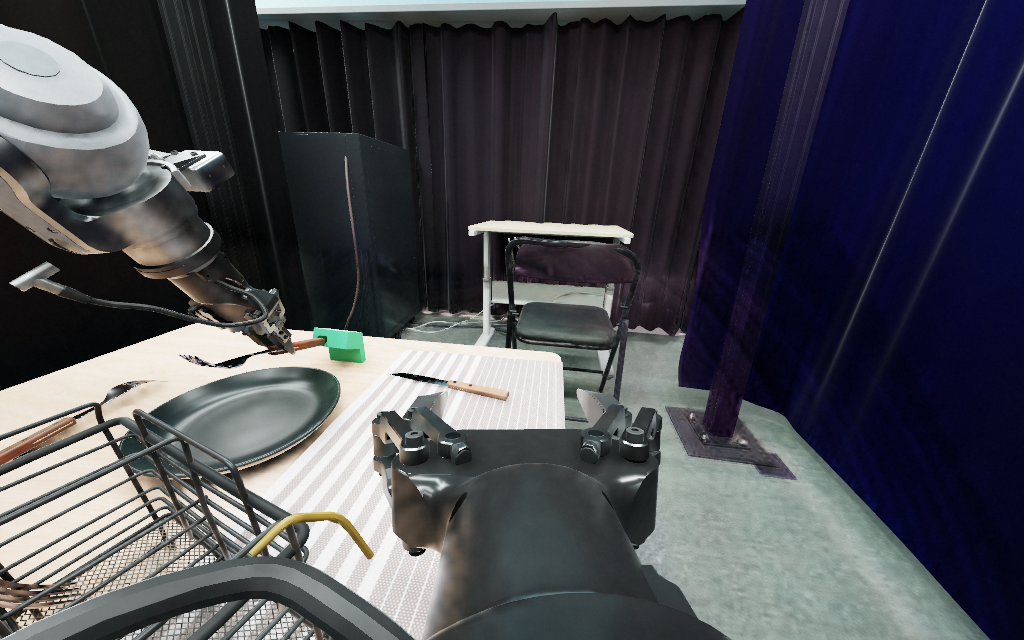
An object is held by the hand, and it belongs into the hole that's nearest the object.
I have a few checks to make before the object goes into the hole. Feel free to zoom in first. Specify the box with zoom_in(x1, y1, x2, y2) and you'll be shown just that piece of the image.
zoom_in(270, 290, 370, 390)
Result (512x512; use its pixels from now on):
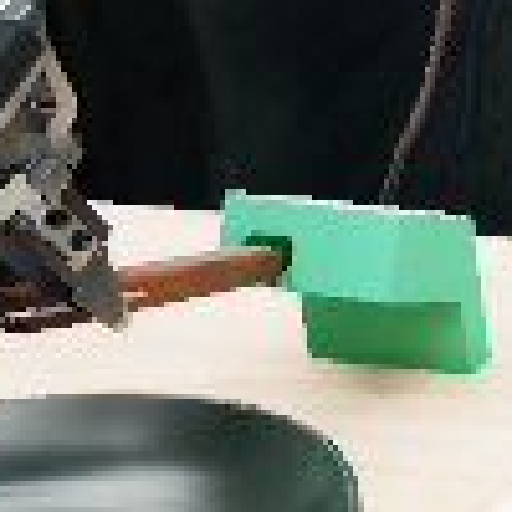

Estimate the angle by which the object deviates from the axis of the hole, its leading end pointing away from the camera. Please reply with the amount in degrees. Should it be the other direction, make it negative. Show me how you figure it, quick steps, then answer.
Leading end at [258, 262]
50 mm back along its center line: [143, 285]
If it were straight, that would be at [140, 260]
The difference has a component of 3.4 px nearer to the camera
At about 3.22 px/mm, that's 3.4 / 3.22 = 1.1 mm
Its tail end leans asin(1.1 / 50) = 1° that way, so its leading end points further from the camera
=> 1

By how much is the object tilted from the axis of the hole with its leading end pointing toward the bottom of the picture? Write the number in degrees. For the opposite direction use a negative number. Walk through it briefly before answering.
Leading end at [258, 262]
50 mm back along its center line: [143, 285]
If it were straight, that would be at [140, 260]
The difference has a component of 24.9 px toward the bottom of the picture
At about 3.49 px/mm, that's 24.9 / 3.49 = 7.1 mm
Its tail end leans asin(7.1 / 50) = 8° that way, so its leading end points toward the top of the picture
=> -8
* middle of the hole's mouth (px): [266, 251]
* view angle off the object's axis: 36 degrees
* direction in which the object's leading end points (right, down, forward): [0.08, -0.07, 0.99]
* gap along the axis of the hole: 2.7 mm
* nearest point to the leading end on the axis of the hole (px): [260, 251]
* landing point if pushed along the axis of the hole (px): [264, 262]
